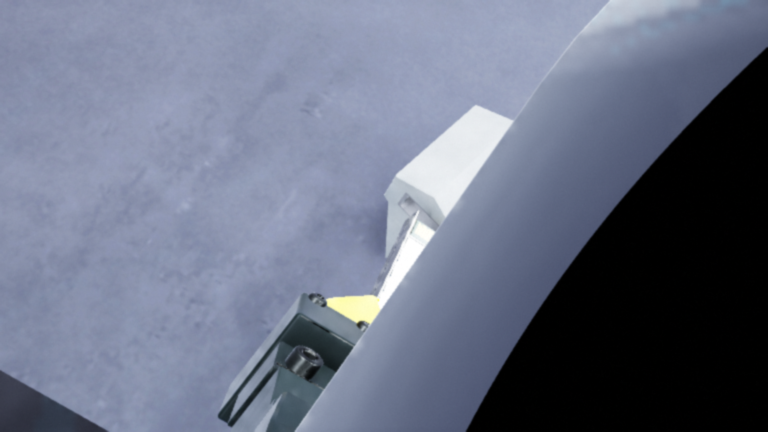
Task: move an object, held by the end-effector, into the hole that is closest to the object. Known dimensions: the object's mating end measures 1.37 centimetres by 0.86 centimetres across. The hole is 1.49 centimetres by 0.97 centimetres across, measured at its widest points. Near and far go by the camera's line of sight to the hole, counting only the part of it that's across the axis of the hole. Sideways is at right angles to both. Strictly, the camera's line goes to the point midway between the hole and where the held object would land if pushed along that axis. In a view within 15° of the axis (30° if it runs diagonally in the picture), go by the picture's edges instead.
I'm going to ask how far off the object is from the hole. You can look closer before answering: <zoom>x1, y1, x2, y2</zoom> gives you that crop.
<zoom>340, 150, 510, 320</zoom>
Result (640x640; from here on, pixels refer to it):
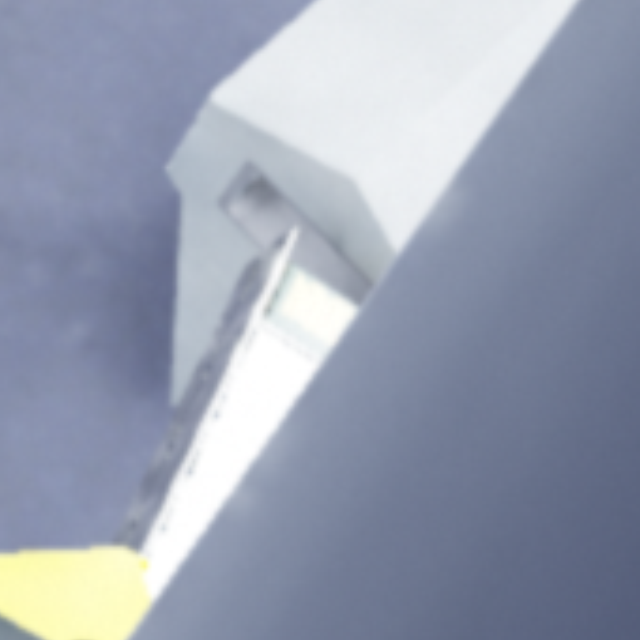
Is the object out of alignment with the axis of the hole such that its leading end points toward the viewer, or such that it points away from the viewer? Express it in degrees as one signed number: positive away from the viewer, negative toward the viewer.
10
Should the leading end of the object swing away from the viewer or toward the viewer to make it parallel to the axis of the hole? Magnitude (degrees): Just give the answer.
toward, 10 degrees
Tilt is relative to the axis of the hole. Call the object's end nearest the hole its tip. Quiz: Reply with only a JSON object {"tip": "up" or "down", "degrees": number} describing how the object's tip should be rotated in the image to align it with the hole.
{"tip": "down", "degrees": 18}
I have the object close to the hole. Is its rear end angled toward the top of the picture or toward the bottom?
Bottom
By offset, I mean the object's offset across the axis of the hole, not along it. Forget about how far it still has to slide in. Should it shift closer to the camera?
No
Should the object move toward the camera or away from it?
away
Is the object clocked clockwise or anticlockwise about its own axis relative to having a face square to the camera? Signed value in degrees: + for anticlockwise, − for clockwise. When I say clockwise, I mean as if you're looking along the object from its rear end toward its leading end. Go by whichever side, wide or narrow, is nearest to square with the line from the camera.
-17
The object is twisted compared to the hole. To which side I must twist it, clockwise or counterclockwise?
Counterclockwise
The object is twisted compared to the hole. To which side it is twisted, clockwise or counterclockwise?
Clockwise
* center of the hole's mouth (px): [298, 248]
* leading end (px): [338, 281]
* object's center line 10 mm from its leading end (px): [296, 374]
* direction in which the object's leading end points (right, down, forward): [0.38, -0.75, 0.55]
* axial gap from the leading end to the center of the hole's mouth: 3.3 mm
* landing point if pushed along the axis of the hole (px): [363, 257]
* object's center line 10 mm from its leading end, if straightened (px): [259, 357]
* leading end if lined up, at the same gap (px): [273, 272]
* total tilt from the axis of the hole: 20 degrees
